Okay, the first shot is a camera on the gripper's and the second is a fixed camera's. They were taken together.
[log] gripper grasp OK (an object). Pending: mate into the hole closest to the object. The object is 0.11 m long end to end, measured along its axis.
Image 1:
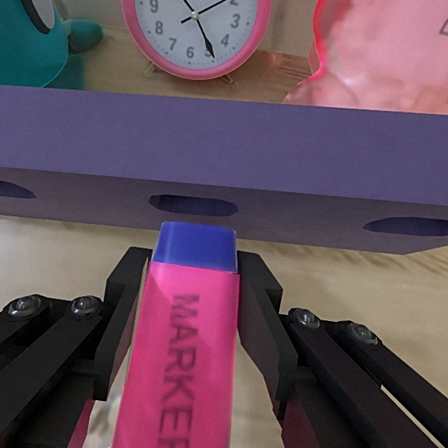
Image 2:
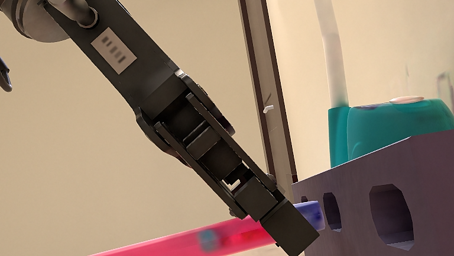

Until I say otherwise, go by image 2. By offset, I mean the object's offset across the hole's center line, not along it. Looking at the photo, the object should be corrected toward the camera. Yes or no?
No
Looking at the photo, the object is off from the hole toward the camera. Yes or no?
Yes
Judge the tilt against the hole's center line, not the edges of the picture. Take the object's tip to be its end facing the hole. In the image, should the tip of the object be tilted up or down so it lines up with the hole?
down
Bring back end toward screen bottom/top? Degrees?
Toward screen top, 3°
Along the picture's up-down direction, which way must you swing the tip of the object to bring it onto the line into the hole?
Downward
